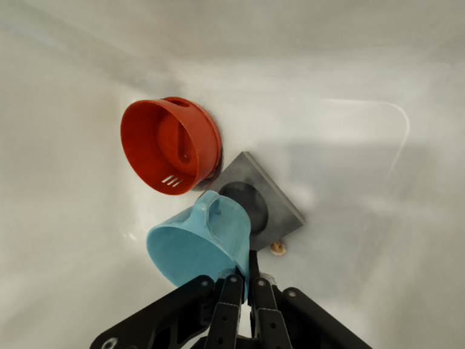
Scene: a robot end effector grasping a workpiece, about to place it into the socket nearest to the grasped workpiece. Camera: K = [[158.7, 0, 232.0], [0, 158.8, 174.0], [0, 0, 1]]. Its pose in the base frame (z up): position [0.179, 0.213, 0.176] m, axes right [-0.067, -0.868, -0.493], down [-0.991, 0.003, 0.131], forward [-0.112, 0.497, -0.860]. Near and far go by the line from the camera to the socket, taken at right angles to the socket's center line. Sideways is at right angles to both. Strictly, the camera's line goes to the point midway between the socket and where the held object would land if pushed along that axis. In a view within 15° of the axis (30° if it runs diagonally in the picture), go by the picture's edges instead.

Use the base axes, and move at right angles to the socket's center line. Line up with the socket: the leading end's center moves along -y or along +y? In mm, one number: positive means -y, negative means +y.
+11.5

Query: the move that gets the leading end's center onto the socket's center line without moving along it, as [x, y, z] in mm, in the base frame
[3.9, -11.5, 0.0]

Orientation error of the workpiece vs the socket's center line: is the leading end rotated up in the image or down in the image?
Up

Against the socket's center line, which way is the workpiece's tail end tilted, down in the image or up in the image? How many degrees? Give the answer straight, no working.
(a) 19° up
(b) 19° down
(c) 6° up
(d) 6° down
b

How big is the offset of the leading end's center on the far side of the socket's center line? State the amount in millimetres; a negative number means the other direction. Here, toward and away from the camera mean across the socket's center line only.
+11.6

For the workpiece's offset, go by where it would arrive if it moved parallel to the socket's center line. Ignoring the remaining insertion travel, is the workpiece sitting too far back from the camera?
Yes.

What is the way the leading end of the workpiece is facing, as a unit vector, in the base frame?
[0.32, 0.11, -0.94]

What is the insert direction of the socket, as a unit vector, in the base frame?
[0.00, 0.00, -1.00]

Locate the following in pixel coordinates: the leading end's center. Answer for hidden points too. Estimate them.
(223, 217)

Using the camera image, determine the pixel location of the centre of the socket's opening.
(239, 210)

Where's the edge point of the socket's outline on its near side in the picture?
(261, 195)

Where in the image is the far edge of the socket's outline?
(220, 223)

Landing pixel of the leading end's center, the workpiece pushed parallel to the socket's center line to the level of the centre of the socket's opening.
(231, 212)
